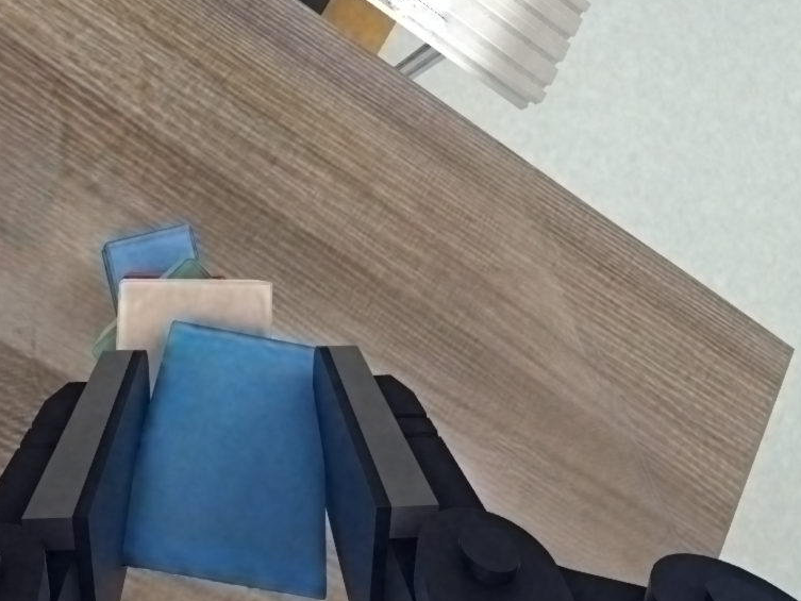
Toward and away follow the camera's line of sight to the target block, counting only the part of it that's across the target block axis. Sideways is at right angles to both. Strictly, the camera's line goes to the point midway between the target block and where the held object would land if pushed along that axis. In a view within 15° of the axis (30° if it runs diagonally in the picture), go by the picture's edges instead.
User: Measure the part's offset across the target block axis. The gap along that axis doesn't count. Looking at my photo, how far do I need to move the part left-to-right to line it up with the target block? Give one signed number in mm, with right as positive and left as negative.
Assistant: -1.4 mm
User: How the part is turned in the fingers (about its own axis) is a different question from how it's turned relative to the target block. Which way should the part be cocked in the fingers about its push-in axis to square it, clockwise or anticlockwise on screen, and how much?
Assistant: anticlockwise, 12°
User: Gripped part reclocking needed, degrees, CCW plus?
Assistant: +12°
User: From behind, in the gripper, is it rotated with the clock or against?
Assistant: with
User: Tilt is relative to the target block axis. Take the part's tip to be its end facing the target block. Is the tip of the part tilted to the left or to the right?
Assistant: The tip is tilted to the right.
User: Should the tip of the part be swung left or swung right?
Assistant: It should be swung left.
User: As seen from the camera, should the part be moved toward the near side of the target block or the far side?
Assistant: near
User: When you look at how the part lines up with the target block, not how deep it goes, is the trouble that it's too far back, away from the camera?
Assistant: Yes
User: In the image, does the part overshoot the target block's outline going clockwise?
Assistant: Yes.
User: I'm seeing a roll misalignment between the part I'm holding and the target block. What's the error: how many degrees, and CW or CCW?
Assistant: 10° CW
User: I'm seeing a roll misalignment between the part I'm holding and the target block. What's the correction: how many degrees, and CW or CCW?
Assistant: 10° CCW
